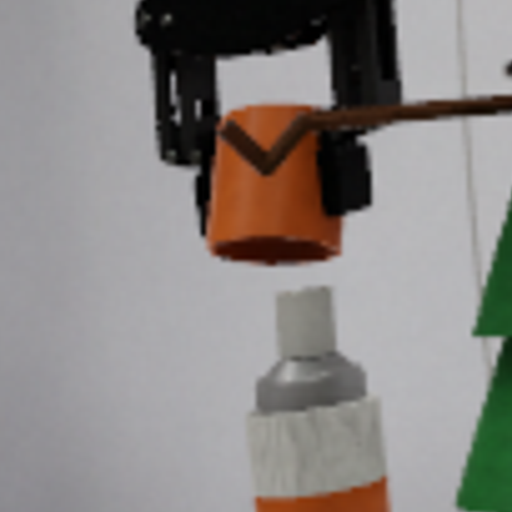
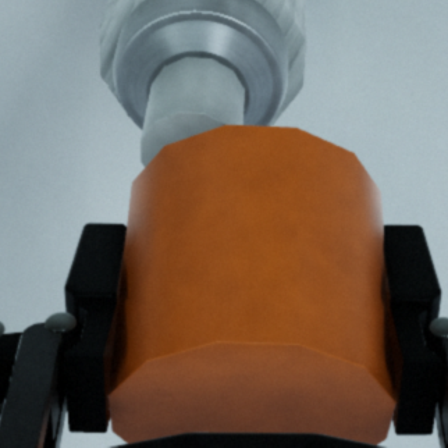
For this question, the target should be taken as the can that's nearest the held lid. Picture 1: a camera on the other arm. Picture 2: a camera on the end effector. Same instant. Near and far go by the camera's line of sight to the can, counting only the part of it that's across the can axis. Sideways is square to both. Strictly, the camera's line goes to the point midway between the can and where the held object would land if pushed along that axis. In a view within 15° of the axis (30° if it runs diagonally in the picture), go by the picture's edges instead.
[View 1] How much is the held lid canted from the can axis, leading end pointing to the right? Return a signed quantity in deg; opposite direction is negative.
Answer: -8
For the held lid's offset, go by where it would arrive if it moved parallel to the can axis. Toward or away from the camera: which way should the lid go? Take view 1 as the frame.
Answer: Toward the camera
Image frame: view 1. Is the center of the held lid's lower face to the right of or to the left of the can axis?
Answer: left
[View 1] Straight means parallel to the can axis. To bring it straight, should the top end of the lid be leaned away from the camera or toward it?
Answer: Lean it 12 degrees toward the camera.
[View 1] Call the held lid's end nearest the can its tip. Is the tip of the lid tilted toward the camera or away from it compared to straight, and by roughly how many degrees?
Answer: Toward the camera, 12°
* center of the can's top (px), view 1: x=303, y=289
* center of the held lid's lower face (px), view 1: x=274, y=251
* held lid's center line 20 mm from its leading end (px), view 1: x=279, y=186
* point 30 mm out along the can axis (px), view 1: x=298, y=188
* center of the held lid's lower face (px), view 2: x=255, y=206
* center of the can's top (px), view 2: x=190, y=154
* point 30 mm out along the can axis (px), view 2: x=176, y=263
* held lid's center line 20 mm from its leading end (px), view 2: x=253, y=304
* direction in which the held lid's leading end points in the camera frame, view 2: [0.00, -0.74, 0.68]
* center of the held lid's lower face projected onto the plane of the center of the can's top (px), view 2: x=257, y=164
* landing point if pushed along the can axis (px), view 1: x=276, y=292
